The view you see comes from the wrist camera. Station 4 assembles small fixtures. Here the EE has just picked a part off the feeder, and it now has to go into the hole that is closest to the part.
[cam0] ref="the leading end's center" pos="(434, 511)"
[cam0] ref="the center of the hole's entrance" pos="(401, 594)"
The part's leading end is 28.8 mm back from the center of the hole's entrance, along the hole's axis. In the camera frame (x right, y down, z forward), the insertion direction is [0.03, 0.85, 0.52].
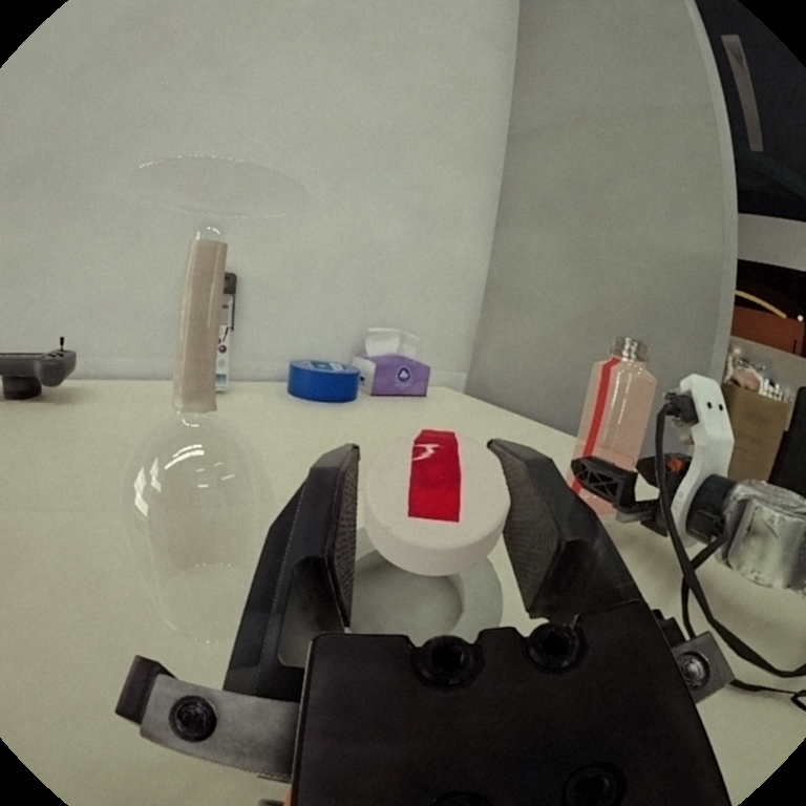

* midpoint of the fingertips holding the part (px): (432, 446)
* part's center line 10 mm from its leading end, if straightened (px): (435, 486)
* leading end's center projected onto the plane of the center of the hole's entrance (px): (432, 565)
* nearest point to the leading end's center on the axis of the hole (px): (397, 543)
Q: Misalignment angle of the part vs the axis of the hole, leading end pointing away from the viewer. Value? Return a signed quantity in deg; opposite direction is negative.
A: 9
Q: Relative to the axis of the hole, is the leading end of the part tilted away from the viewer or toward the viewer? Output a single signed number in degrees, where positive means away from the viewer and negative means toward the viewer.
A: 9
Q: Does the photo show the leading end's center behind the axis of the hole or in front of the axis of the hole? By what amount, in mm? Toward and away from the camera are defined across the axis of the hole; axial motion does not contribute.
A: 11 mm behind
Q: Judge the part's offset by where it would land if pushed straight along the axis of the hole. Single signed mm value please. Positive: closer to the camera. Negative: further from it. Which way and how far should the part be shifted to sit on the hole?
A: 11
